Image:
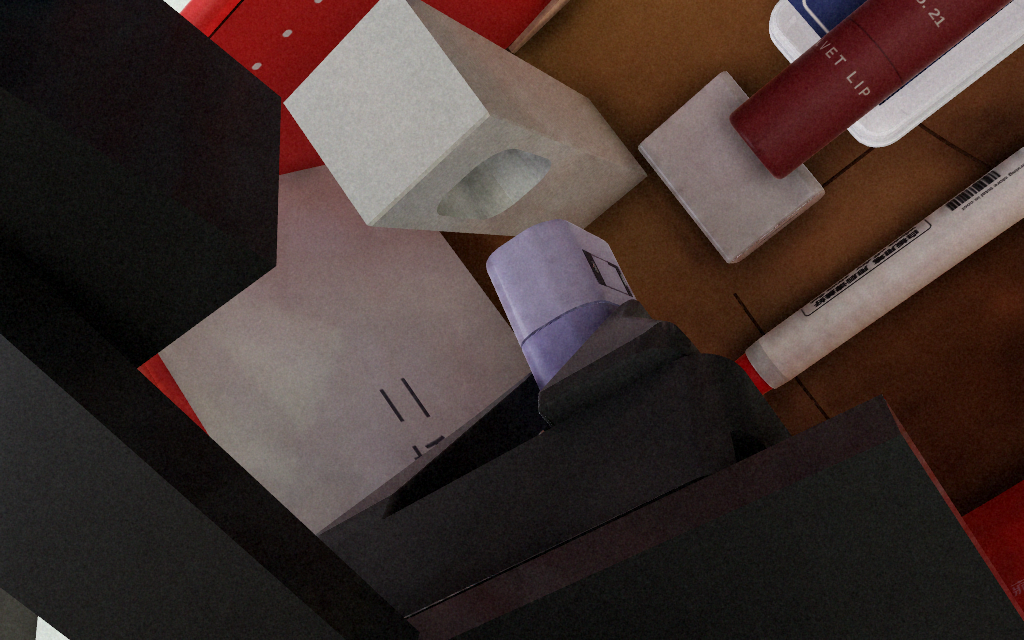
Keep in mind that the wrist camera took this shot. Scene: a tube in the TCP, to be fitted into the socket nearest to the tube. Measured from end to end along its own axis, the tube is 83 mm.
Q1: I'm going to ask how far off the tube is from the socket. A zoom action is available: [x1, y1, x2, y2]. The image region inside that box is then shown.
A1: [400, 100, 730, 430]
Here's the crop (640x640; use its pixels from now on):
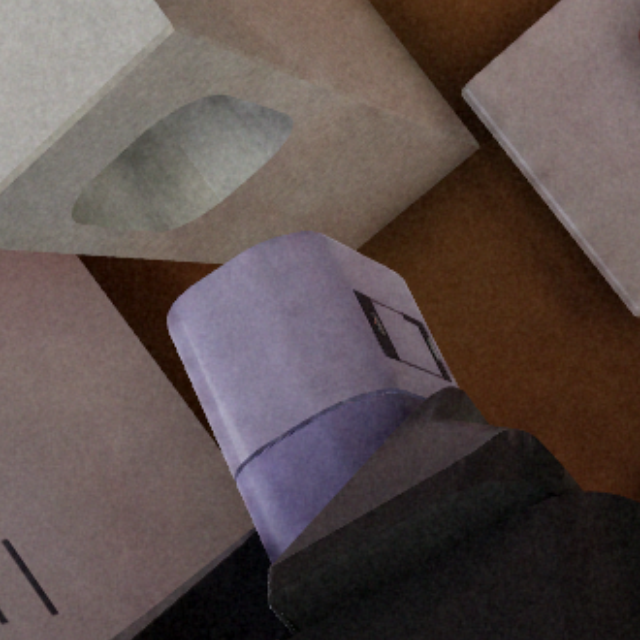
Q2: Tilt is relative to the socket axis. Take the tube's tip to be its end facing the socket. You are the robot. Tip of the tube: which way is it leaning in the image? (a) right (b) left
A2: a
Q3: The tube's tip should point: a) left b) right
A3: a
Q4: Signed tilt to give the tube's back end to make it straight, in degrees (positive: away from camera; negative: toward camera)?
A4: +10.2°
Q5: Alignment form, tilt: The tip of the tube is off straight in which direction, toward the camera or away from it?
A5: The tip is off straight by 10.2° away from the camera.
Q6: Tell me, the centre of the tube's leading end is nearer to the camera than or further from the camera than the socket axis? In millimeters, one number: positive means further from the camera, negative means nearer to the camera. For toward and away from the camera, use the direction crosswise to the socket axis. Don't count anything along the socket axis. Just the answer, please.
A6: 0.1
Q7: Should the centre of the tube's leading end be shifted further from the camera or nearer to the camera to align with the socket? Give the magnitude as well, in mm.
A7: Nearer, 0.1 mm
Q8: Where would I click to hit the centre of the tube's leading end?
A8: (288, 298)
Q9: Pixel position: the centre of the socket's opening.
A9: (188, 168)
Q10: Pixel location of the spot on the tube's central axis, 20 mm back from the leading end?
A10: (359, 448)
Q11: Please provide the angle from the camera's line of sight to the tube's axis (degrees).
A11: 67.7°
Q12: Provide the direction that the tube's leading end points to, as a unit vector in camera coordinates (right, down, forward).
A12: [-0.38, -0.86, 0.33]
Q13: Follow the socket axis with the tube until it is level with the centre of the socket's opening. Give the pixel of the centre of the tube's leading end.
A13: (191, 166)
